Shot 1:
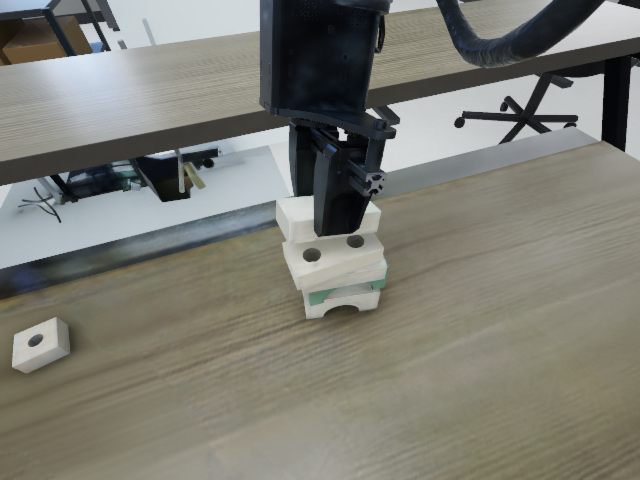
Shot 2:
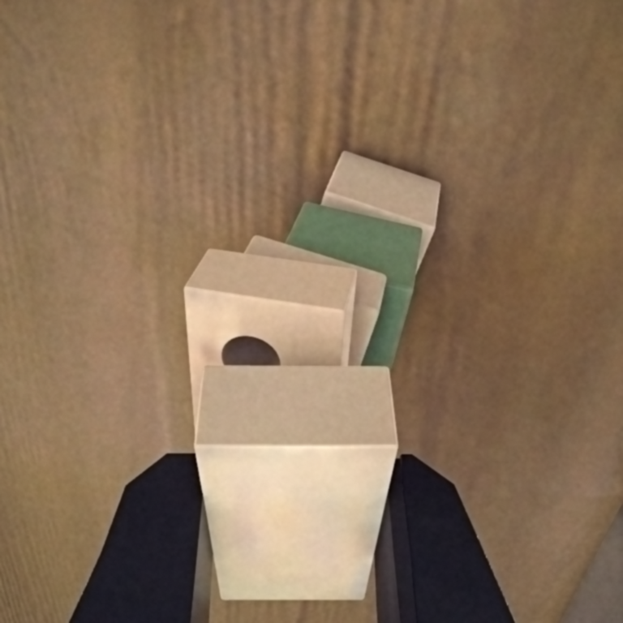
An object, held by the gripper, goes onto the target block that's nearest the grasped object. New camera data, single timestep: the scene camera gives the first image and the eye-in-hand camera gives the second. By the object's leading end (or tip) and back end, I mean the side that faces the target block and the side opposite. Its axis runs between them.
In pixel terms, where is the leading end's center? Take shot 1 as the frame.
(326, 226)
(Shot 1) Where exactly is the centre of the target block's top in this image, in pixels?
(332, 245)
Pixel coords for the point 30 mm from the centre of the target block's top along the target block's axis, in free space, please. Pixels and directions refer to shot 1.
(332, 211)
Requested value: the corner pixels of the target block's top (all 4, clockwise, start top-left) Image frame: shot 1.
(281, 242), (364, 217), (385, 248), (295, 278)
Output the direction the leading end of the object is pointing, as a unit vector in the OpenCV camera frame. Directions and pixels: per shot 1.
[-0.08, 0.84, 0.54]
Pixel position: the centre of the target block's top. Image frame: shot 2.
(262, 420)
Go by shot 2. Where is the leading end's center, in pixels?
(294, 461)
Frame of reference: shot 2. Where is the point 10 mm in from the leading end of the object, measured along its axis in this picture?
(294, 510)
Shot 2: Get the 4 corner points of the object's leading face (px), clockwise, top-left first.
(202, 363), (389, 364), (359, 531), (224, 531)
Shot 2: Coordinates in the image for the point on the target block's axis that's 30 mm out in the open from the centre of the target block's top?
(216, 544)
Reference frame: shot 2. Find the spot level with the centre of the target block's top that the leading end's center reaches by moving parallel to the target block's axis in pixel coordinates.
(304, 426)
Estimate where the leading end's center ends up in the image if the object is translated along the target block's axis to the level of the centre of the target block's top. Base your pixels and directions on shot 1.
(326, 236)
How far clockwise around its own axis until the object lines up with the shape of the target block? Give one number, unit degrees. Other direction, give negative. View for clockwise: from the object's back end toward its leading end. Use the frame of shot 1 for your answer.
0
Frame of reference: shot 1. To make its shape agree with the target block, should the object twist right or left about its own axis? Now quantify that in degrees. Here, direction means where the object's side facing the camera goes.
0 degrees
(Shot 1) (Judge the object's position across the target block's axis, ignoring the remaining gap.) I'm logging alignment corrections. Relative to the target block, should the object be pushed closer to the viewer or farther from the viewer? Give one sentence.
It should be pushed closer to the viewer.
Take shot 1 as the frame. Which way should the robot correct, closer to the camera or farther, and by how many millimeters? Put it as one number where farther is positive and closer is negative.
-7.8 mm
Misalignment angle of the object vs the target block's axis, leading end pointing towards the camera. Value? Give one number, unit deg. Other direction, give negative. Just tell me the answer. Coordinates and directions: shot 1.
16
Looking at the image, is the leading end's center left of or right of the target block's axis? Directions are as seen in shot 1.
Left
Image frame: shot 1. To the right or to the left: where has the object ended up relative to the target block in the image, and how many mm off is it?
To the left, 3.7 mm
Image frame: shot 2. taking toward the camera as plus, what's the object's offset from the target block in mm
+2.3 mm
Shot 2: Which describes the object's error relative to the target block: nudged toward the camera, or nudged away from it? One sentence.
It's nudged toward the camera.
